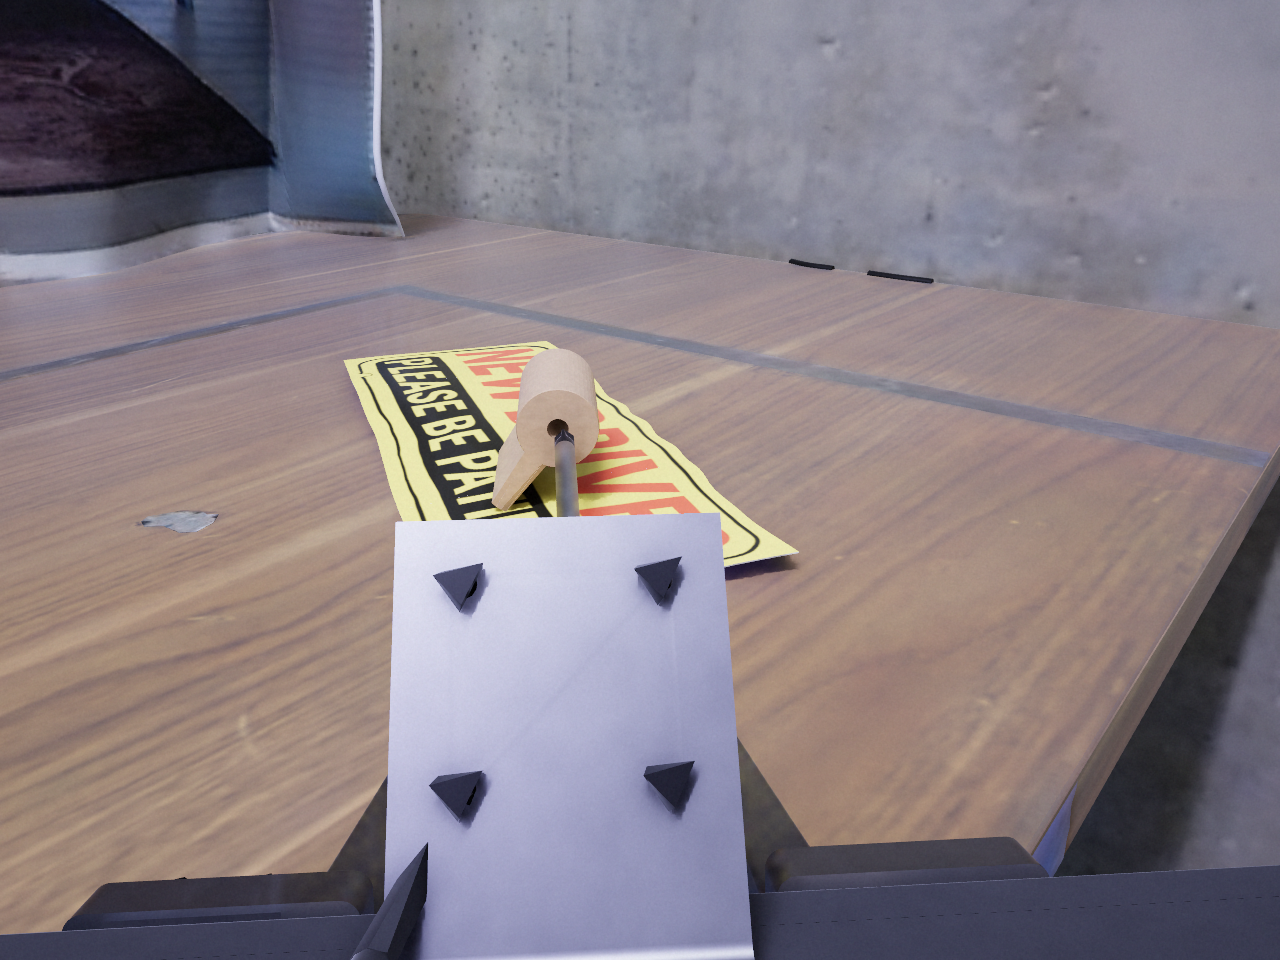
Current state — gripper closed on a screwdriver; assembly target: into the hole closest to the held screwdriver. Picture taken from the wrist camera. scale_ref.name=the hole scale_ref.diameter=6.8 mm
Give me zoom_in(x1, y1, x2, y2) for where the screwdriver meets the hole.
zoom_in(510, 380, 610, 480)
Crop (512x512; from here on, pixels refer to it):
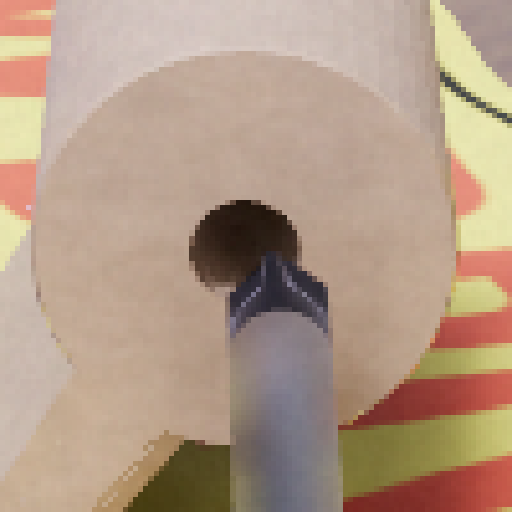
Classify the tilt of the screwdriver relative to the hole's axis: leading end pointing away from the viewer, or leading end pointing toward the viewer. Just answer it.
toward
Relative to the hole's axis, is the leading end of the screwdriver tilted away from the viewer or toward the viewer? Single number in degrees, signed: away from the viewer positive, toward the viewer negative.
-3
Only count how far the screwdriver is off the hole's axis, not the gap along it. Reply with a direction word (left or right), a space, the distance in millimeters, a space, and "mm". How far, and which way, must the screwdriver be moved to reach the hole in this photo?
left 1.8 mm
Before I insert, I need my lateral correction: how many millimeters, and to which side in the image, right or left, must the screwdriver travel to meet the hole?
1.8 mm, left
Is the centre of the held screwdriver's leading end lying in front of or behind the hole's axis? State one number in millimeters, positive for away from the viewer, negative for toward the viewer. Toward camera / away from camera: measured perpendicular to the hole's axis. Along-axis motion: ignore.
-0.1
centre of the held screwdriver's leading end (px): [275, 263]
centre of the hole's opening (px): [245, 252]
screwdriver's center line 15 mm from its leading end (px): [280, 364]
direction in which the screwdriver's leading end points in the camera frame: [-0.08, -0.43, 0.90]
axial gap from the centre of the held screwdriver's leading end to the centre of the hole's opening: 2.5 mm
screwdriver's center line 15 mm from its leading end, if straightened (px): [277, 353]
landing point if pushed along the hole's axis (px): [275, 249]
